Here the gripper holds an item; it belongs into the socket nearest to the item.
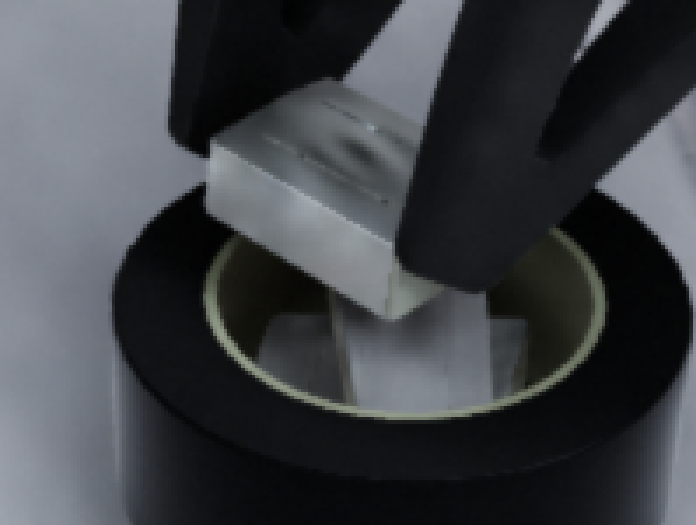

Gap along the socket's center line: 3.9 mm
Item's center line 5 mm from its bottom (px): [355, 185]

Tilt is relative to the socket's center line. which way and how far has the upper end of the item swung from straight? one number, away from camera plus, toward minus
+5°

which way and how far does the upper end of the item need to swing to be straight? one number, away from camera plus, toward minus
-5°
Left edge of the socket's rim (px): [215, 285]
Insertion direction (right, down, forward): [-0.11, 0.84, 0.54]

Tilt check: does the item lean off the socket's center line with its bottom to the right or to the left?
Left

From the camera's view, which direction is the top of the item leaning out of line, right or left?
Right

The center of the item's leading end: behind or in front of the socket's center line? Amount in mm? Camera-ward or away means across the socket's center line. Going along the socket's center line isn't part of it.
4.9 mm behind

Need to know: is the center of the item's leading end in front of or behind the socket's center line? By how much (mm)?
4.9 mm behind
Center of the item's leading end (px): [350, 229]
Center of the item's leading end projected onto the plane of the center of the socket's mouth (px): [349, 261]
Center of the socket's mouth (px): [407, 292]
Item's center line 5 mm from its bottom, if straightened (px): [351, 187]
